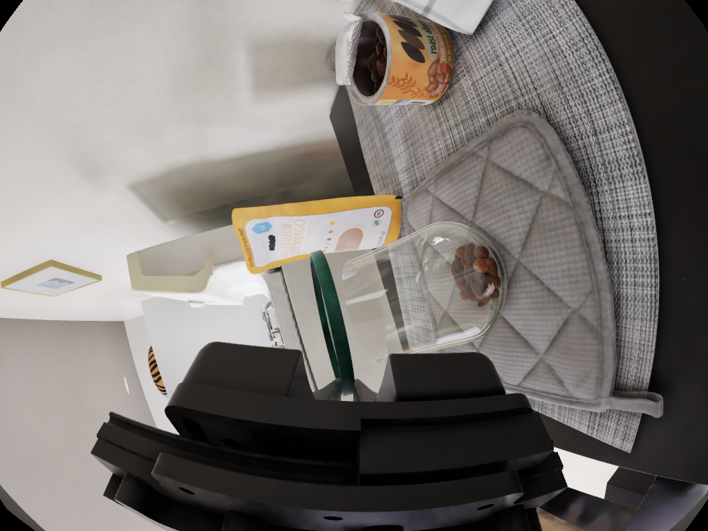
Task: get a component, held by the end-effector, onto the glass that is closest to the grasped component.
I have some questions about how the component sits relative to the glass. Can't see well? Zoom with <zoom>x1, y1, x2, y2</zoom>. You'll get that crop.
<zoom>260, 190, 480, 410</zoom>
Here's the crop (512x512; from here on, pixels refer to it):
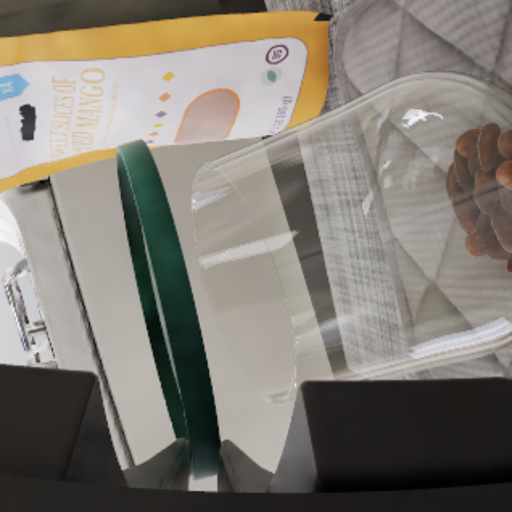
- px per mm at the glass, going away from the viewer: 1.0
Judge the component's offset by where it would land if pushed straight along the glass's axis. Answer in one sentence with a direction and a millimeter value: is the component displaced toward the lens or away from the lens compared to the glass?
It is displaced 3.8 mm toward the lens.
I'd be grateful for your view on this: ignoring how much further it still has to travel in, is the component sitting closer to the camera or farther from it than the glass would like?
closer
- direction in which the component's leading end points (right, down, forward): [0.96, -0.19, 0.19]
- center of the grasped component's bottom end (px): x=174, y=307
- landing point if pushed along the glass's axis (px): x=239, y=286
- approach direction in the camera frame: [0.92, -0.25, 0.30]
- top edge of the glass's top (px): x=196, y=165
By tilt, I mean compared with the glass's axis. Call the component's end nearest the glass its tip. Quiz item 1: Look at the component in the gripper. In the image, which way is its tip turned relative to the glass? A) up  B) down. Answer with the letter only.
B
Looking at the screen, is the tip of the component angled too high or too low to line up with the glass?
Too low
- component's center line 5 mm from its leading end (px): x=156, y=311
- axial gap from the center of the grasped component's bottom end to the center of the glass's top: 18.6 mm
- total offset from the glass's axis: 3.9 mm
